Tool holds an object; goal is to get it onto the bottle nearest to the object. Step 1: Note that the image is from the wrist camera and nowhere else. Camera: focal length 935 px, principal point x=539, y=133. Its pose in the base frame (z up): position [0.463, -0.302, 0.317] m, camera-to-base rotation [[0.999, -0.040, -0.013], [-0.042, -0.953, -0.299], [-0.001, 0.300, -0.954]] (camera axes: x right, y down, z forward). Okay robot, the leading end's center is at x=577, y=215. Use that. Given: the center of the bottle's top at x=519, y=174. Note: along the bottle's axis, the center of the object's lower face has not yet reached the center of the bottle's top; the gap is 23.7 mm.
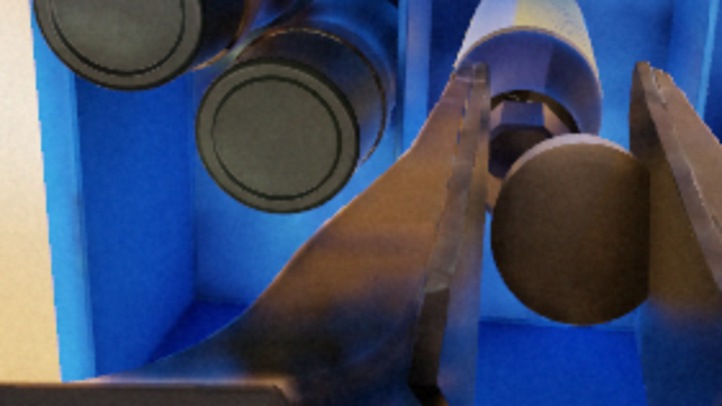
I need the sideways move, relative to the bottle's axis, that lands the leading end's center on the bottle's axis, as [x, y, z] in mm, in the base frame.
[-10.0, -1.0, 0.0]
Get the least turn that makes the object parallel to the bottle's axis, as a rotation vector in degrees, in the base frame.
[13, -1, 0]
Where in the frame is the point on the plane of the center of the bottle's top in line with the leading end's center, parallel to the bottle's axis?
x=572, y=167
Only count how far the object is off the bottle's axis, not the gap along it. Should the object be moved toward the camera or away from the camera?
away from the camera
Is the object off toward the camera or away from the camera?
toward the camera
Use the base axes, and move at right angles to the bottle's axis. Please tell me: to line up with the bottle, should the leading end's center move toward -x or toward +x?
-x
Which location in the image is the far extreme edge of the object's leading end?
x=578, y=296
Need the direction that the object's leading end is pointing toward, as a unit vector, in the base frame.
[-0.01, -0.23, -0.97]
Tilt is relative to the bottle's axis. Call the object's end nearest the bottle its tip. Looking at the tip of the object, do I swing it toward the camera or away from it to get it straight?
Toward
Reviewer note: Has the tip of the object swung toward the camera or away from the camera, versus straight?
The tip has swung 13° away from the camera.
